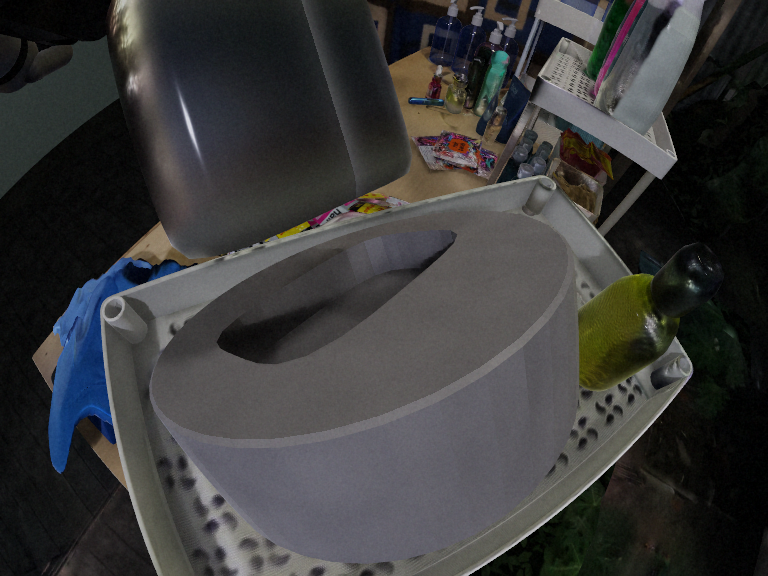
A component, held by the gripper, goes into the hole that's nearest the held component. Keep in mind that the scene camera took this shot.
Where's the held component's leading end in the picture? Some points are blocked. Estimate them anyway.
(304, 210)
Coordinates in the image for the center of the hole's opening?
(344, 280)
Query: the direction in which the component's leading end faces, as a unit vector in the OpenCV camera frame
[0.28, 0.89, 0.37]
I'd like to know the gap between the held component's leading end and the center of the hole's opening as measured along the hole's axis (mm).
18.2 mm
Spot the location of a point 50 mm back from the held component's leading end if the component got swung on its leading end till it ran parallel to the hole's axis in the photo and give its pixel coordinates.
(243, 23)
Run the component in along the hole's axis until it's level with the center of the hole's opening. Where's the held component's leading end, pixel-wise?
(329, 278)
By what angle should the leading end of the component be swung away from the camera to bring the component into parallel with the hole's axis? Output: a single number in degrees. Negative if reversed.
-0.3
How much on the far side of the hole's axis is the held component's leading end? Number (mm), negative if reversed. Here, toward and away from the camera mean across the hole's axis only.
5.4
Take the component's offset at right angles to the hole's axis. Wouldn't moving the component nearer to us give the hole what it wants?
Yes
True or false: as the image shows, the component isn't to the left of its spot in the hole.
False
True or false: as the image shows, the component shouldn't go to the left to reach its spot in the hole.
True
